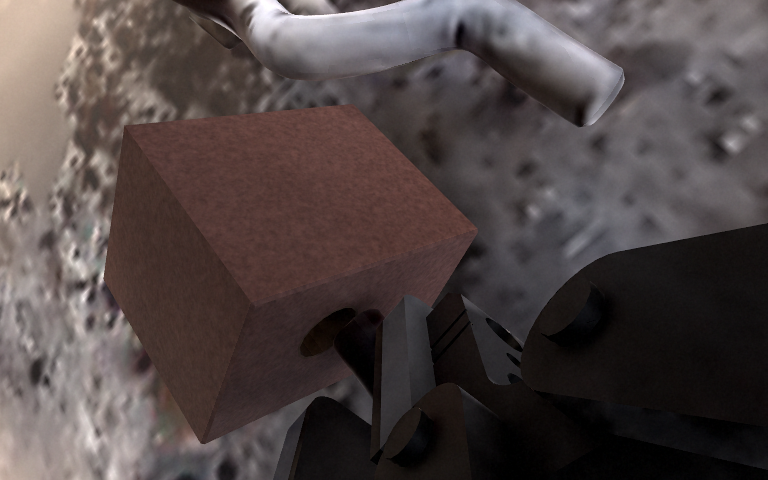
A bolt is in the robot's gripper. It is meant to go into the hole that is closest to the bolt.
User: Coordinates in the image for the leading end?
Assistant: (356, 327)

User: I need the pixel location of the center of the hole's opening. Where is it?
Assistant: (328, 332)

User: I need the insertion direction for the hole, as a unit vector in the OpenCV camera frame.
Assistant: [-0.60, -0.67, 0.43]

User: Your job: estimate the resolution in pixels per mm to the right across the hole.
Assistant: 6.1

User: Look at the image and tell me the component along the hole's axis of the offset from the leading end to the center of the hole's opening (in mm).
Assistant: 0.6

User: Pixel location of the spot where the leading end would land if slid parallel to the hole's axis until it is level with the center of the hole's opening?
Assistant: (354, 325)

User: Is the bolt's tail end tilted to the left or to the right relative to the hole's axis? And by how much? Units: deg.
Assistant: 1° left

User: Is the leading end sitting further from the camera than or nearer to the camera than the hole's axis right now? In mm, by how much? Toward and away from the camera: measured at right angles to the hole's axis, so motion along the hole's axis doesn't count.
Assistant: 4.7 mm further

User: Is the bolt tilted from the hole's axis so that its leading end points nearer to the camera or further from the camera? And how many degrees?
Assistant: 1° nearer
